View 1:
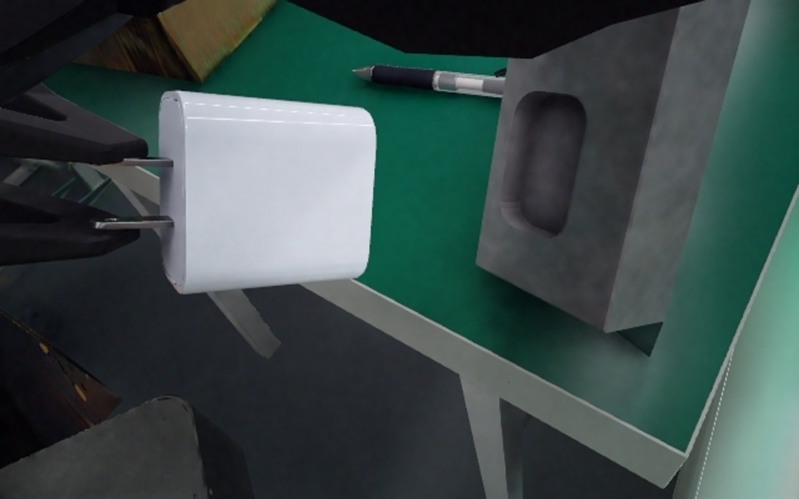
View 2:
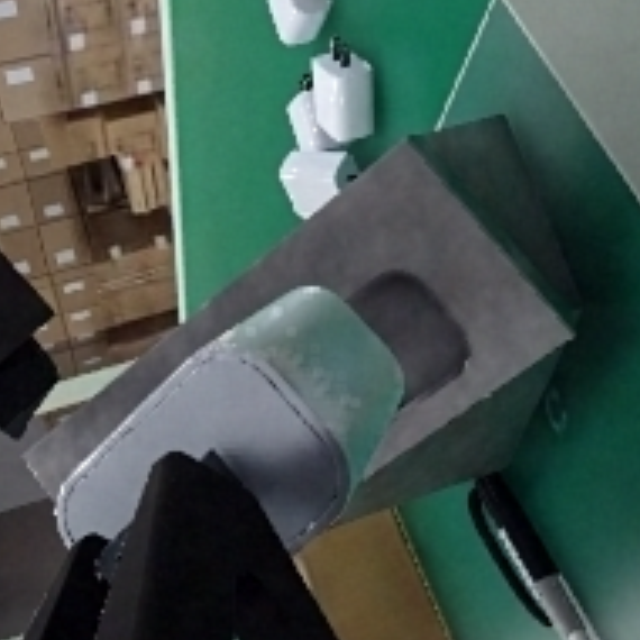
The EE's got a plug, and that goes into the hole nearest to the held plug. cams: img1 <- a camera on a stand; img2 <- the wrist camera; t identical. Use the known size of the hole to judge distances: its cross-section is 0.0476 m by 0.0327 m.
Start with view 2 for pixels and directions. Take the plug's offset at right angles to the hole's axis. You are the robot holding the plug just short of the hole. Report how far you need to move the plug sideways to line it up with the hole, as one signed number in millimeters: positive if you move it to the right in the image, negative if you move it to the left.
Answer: +2.3 mm
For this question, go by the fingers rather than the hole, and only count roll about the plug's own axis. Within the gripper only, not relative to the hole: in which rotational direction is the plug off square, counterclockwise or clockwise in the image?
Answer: Counterclockwise
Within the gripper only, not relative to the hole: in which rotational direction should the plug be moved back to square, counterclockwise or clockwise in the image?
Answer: Clockwise
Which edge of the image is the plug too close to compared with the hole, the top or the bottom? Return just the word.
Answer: top
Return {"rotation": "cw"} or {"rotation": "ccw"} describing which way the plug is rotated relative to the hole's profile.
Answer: {"rotation": "ccw"}
